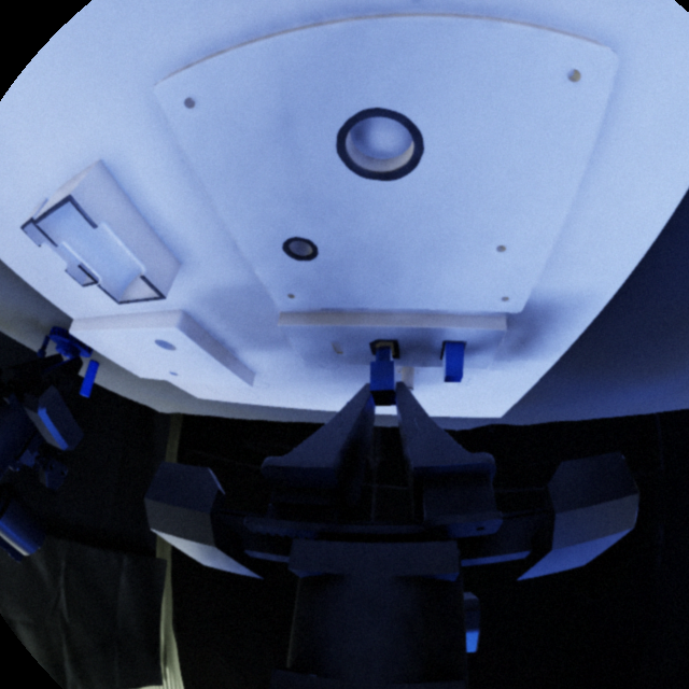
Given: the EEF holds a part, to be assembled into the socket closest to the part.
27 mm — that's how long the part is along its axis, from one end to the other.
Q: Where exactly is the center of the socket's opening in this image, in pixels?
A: (385, 349)
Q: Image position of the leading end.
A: (384, 354)
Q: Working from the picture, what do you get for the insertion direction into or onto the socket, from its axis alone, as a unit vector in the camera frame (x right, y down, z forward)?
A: [0.08, -0.91, 0.41]
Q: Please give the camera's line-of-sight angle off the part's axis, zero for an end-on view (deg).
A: 59
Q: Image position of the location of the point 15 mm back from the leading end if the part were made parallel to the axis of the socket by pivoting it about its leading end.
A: (382, 379)
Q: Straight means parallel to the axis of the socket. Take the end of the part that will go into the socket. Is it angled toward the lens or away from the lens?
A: Away from the lens
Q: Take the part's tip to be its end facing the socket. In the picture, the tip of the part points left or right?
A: left
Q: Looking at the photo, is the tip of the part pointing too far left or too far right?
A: It's pointing too far left.
